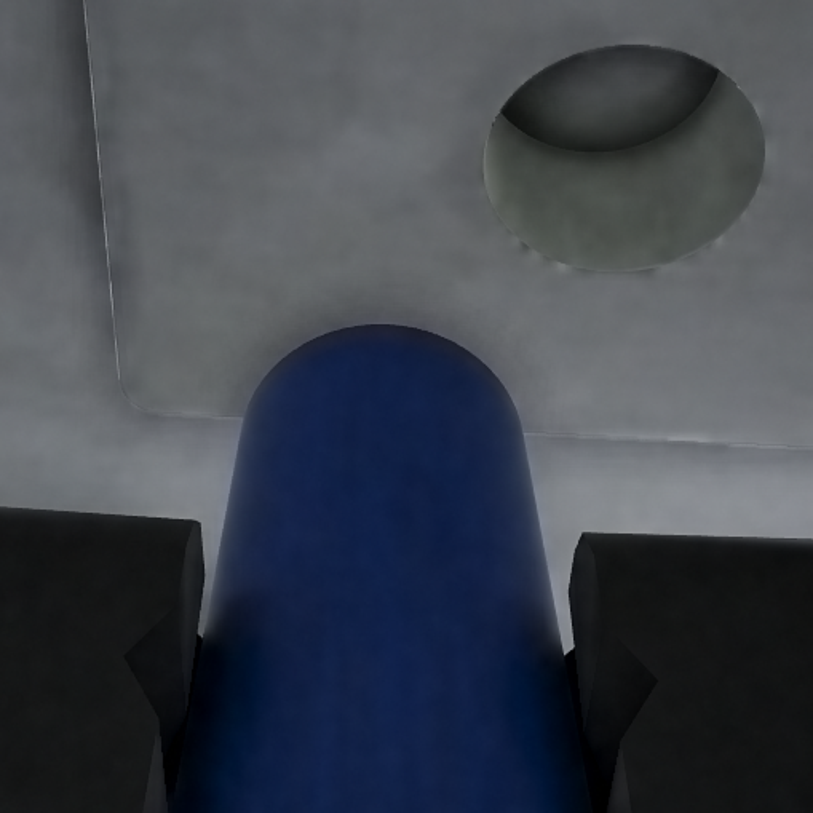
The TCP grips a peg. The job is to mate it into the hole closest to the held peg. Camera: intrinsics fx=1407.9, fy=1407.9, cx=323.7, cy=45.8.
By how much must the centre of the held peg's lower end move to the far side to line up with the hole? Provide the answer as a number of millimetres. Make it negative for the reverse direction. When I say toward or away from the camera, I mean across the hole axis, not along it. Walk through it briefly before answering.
Leading end at (381, 449), hole at (622, 164)
Gap along the axis ≈ 14.8 mm
Pushed straight in, it lands at (388, 278)
Its miss has a component of 100.8 px to the far side
Scale that way ≈ 12.57 px/mm
Offset = 100.8 / 12.57 = 8.0 mm
Answer: -8.0
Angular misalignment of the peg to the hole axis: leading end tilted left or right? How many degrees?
Left, 3 degrees
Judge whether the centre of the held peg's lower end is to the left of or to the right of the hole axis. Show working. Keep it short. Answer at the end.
Leading end at (381, 449), hole at (622, 164)
Gap along the axis ≈ 14.8 mm
Pushed straight in, it lands at (388, 278)
Its miss has a component of 241.6 px left
Scale that way ≈ 15.88 px/mm
Offset = 241.6 / 15.88 = 15.2 mm
Answer: Left
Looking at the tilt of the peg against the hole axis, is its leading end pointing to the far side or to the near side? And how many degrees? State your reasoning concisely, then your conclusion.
If it were straight, the peg would be seen about 47° from end-on
It's seen about 31° from end-on
Its rear end leans 47 - 31 = 16° to the near side, so its leading end points to the far side
Answer: Far side, 16 degrees
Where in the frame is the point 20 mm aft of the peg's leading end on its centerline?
(381, 702)
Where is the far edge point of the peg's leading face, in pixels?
(395, 571)
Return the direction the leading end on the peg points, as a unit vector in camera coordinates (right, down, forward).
[0.04, -0.27, 0.96]
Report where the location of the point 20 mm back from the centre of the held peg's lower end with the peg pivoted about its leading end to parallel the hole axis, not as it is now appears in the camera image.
(367, 790)
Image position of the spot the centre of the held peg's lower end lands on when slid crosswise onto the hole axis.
(655, 329)
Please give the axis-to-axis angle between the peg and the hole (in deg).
15 degrees
